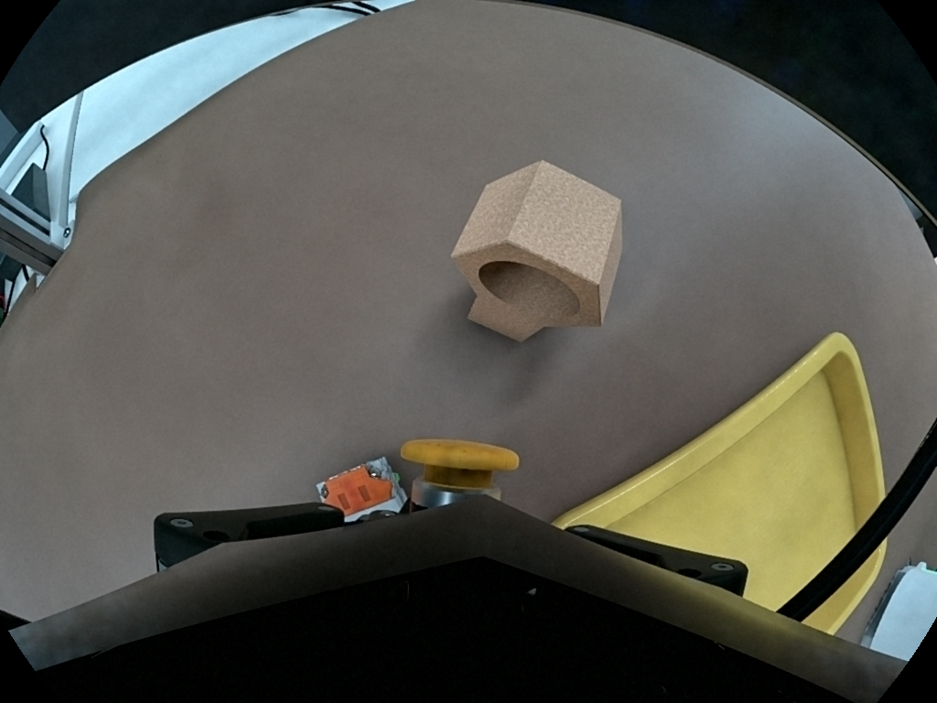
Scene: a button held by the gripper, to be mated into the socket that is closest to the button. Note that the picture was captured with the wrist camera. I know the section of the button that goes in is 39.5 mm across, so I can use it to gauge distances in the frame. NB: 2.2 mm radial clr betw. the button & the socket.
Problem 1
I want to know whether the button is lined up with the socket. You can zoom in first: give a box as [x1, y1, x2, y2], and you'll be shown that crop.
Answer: [310, 80, 780, 550]
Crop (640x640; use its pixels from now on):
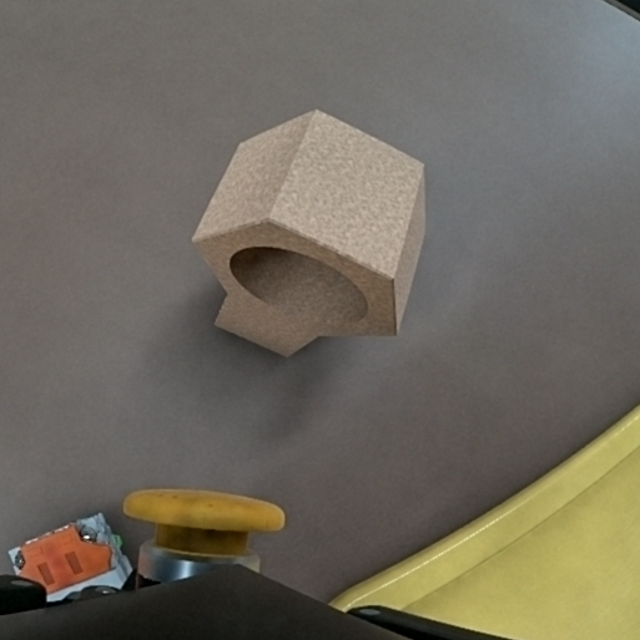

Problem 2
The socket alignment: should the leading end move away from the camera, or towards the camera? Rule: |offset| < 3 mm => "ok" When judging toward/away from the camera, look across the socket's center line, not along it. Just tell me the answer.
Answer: away

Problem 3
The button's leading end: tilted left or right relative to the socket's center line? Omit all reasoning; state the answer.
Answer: left

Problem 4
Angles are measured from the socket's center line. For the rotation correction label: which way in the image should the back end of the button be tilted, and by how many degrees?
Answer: Left, 17°

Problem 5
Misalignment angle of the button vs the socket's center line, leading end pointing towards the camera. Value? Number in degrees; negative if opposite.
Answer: 1

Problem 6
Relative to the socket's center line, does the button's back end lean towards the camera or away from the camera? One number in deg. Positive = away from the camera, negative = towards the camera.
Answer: 1
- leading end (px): [206, 491]
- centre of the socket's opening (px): [297, 288]
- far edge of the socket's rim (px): [287, 313]
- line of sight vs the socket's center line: 66°
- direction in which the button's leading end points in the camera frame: [0.09, -0.97, 0.22]
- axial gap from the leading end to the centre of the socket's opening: 64.6 mm
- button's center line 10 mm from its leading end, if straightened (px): [190, 528]
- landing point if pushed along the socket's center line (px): [296, 266]
